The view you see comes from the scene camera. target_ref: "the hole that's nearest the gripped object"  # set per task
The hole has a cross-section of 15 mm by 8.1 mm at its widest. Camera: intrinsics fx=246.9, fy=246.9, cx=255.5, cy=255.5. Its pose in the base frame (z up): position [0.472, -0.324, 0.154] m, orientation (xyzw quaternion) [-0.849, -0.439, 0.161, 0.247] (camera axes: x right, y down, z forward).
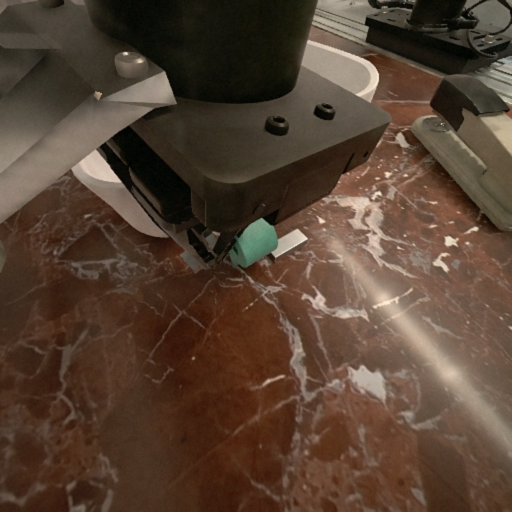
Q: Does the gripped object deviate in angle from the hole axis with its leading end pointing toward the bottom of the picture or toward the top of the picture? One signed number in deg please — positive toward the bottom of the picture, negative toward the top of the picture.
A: -7.5
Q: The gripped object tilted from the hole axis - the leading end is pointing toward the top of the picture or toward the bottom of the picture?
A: up
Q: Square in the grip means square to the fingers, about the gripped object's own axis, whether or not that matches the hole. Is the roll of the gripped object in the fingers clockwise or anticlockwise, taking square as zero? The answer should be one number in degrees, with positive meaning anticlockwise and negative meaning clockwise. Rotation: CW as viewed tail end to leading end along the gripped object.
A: -7.9
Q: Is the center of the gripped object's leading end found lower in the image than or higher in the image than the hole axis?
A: higher
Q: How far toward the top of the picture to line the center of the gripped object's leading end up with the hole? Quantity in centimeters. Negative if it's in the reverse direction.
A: -0.52
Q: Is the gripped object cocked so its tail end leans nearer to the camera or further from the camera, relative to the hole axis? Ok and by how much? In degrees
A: 4.2° nearer
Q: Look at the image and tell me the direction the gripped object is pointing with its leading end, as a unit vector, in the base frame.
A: [-0.15, 0.99, 0.02]
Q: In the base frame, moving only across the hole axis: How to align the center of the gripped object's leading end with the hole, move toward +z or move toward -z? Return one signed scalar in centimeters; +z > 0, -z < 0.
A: -0.06
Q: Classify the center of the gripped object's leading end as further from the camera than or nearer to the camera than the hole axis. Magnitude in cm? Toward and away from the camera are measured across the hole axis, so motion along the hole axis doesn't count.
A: Can't tell exactly from this view: probably between 0.20 cm nearer and 1.00 cm further. I'd look again from closer, or from another side.
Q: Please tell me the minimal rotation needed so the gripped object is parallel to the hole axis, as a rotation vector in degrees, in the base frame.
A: [-1, 0, -9]
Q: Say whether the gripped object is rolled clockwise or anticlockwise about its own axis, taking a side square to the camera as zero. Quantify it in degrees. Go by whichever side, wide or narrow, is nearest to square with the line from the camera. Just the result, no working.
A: 21.6° anticlockwise
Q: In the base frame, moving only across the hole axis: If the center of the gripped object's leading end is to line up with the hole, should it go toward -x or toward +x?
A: +x
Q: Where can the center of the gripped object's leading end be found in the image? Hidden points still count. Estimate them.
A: [218, 242]
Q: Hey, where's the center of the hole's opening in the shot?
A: [231, 244]
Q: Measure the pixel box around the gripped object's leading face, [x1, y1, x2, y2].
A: [211, 232, 224, 251]
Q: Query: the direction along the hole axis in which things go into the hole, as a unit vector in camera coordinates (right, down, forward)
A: [0.82, -0.49, 0.28]
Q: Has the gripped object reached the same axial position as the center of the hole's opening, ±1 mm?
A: no
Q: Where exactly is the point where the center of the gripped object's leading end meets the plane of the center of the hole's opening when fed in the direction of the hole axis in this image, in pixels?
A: [226, 237]
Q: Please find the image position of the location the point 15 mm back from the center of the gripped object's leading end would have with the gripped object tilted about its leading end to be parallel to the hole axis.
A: [196, 253]
